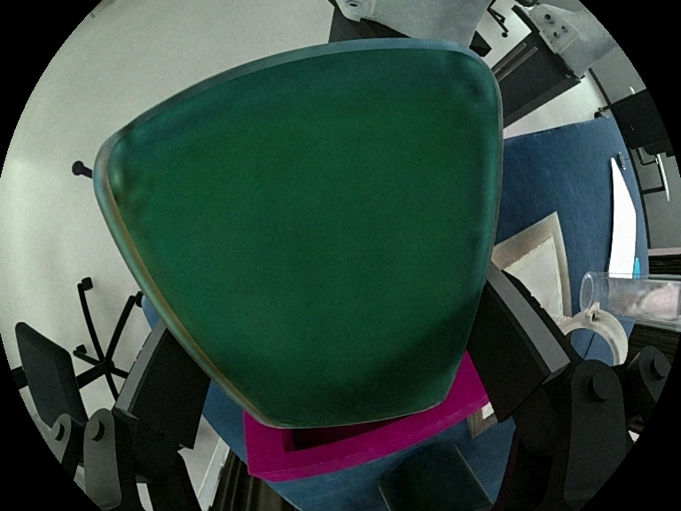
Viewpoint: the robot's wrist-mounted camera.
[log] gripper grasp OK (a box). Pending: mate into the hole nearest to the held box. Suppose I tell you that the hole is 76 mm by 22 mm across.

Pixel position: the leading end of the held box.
[350, 404]

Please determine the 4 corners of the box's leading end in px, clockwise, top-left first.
[278, 390], [420, 370], [433, 409], [275, 429]

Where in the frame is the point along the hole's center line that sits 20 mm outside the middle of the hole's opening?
[349, 400]

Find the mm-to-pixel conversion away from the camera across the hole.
1.8

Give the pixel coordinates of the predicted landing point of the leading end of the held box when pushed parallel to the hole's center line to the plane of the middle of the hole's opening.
[355, 418]

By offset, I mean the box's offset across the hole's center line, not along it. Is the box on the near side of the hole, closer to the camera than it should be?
Yes

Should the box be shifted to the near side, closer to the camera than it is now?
No

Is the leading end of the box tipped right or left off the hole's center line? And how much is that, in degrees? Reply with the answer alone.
right, 1 deg

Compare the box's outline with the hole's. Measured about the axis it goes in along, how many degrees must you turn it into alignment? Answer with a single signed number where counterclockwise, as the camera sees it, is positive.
+12 degrees

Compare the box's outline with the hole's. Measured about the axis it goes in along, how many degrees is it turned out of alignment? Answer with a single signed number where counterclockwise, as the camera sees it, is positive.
-12 degrees

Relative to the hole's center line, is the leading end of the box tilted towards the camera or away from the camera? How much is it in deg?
towards, 1 deg
